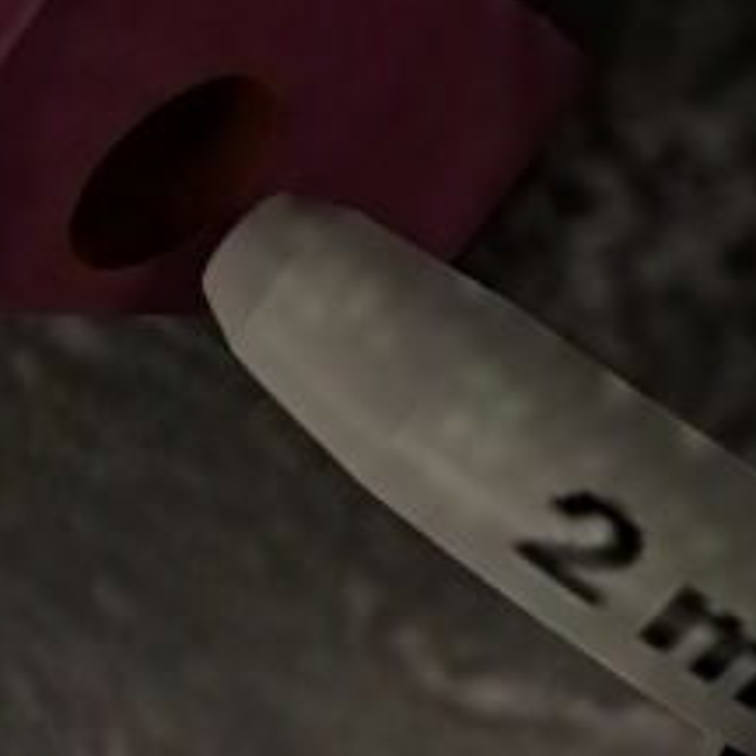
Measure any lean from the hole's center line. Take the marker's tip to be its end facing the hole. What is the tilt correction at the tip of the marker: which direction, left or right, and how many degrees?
Right, 6°

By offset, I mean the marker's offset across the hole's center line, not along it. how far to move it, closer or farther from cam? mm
closer, 3.4 mm

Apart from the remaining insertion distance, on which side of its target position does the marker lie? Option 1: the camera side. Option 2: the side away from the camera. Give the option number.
2

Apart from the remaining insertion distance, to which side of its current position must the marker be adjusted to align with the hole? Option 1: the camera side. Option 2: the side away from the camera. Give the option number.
1

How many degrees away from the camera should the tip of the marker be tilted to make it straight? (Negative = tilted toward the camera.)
7°

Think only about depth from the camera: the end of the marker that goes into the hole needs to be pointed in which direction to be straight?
Away from the camera
